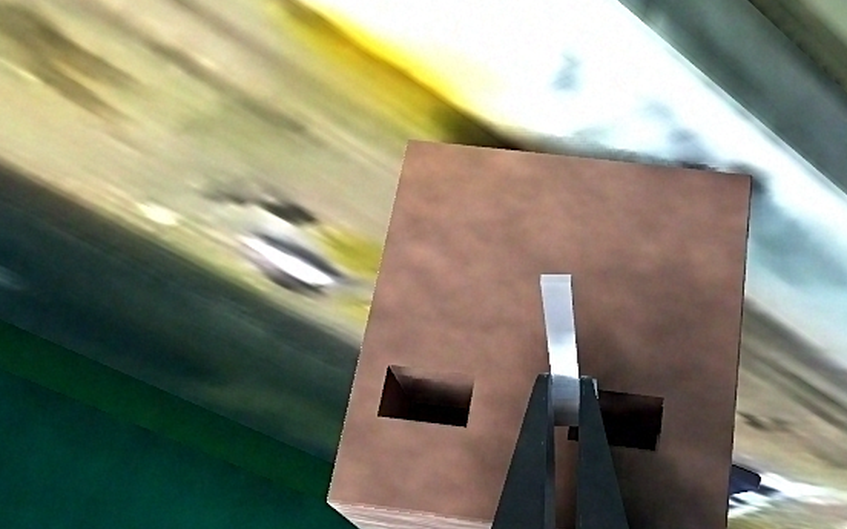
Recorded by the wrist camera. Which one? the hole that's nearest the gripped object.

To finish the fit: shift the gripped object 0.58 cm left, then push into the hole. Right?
Not yet. That move goes the wrong way. Tilt the gripped object's rear end 12° to the near side, pivoting on its leading end. Twist it 6° clockwise, as seen from its rear end. Move the gripped object 0.58 cm right. Then guide it straight in.

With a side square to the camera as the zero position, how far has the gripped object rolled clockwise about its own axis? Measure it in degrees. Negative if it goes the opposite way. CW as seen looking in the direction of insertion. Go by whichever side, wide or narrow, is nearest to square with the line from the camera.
7

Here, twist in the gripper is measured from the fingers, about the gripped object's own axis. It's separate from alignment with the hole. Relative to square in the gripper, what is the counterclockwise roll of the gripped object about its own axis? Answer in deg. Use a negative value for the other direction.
-1

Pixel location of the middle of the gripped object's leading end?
(568, 417)

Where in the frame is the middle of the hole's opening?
(616, 418)

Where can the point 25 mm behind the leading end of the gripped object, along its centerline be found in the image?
(557, 301)

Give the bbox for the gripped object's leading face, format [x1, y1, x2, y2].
[539, 407, 597, 426]

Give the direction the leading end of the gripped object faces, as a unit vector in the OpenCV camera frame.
[0.04, 0.58, 0.81]

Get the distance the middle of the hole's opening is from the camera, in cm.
13.0 cm

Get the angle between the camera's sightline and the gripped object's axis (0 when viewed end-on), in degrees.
28°

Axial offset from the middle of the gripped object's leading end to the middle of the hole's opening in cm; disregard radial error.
0.35 cm

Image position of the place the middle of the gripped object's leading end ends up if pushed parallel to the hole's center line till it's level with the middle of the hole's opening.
(569, 424)

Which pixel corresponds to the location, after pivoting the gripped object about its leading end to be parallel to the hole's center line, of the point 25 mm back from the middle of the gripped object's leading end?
(562, 349)
